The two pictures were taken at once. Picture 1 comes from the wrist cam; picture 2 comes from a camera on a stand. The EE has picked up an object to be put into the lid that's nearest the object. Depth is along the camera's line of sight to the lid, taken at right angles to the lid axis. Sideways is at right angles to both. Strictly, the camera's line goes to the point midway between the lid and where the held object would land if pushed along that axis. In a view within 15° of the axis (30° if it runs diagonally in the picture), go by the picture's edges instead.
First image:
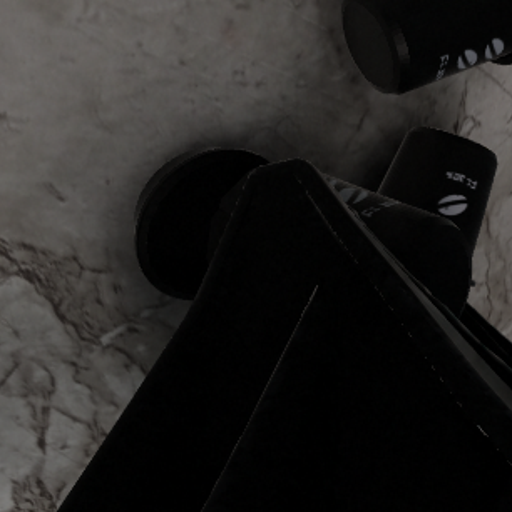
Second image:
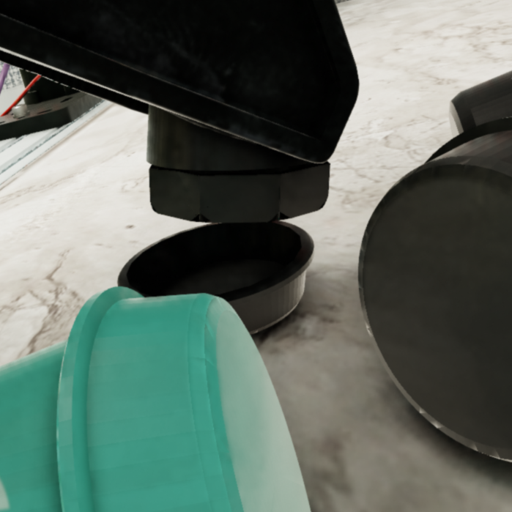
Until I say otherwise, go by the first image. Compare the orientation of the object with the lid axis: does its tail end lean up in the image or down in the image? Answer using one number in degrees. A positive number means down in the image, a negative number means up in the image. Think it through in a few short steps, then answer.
Leading end at [268, 235]
30 mm back along its center line: [381, 277]
If it were straight, that would be at [366, 311]
The difference has a component of 36.6 px up in the image
At about 5.81 px/mm, that's 36.6 / 5.81 = 6.3 mm
Its tail end leans asin(6.3 / 30) = 12° that way, so its leading end points down in the image
Final answer: -12
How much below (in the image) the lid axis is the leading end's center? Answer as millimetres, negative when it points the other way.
-6.0
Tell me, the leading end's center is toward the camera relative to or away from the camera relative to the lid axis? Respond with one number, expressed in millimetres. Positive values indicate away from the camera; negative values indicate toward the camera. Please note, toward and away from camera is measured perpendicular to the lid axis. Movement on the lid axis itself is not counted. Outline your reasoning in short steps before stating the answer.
The first image: leading end at [268, 235], lid at [218, 230]
The second image: leading end at [235, 202], lid at [210, 256]
Let g be the gap along the axis, d the offset away from the first image's camera, and s the offset downward in the first image
s ≈ -6.0 mm
In the first image it looks 7.9 mm out along the axis: 0.66 g + 0.75 d + 0.02 s = 7.9
In the second image it looks 8.4 mm out along the axis: 0.92 g - 0.39 d - 0.05 s = 8.4
Solving: g = 9.7 mm, d = 2.1 mm
Final answer: 2.1
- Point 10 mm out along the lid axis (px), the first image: [243, 253]
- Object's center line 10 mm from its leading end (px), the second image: [236, 144]
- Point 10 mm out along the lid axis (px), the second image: [199, 206]
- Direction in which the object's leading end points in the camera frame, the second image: [0.07, 0.94, 0.32]
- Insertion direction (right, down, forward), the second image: [0.27, 0.89, 0.38]
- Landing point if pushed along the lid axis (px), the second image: [245, 251]
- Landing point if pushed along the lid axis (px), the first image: [243, 214]
